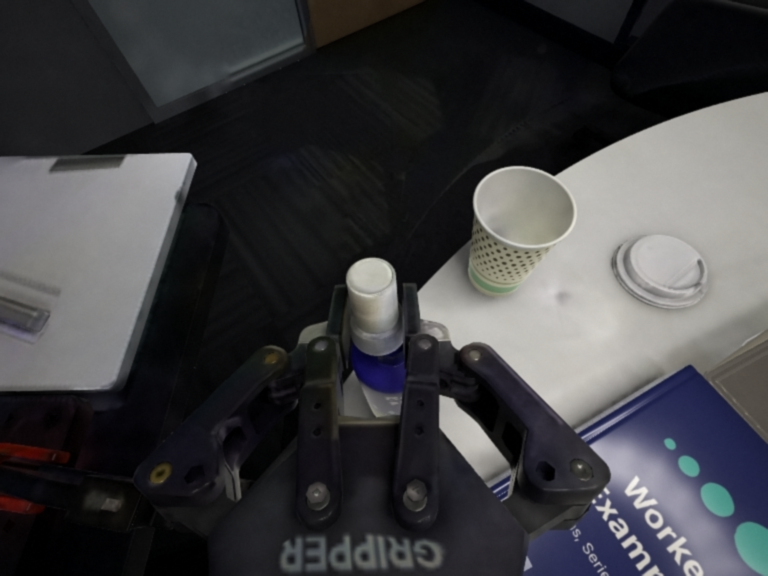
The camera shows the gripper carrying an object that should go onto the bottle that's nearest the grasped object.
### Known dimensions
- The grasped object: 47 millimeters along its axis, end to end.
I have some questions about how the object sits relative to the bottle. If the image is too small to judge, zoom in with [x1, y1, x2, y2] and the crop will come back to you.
[300, 260, 440, 400]
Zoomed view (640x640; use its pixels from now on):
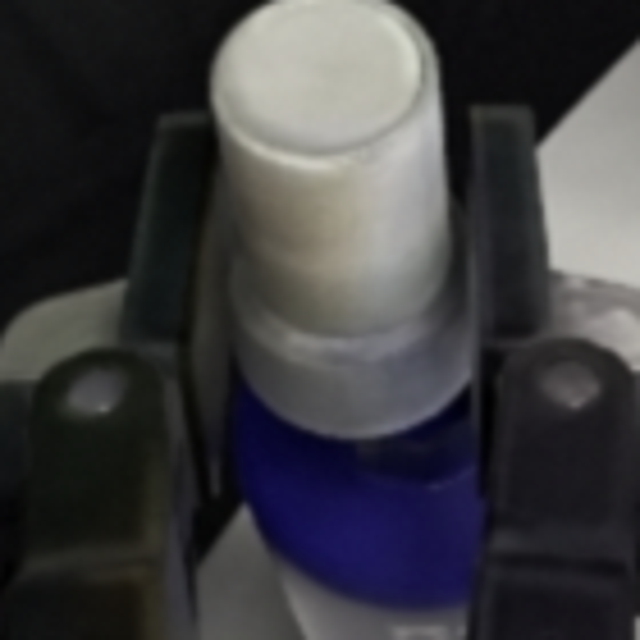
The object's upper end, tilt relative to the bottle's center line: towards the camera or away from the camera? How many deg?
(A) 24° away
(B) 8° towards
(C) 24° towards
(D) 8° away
D
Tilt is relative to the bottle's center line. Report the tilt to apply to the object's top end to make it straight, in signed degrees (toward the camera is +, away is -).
+8°
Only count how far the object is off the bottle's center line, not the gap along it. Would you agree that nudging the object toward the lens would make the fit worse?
Yes
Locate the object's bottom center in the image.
(359, 326)
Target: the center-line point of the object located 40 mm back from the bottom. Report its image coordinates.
(330, 115)
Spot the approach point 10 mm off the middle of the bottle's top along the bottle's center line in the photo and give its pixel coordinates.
(404, 338)
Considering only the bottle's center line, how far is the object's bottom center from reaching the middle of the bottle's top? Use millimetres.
21.6 mm
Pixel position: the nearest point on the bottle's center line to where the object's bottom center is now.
(400, 300)
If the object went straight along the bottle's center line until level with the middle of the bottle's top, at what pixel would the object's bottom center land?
(370, 391)
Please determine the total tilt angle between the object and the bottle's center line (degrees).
8°
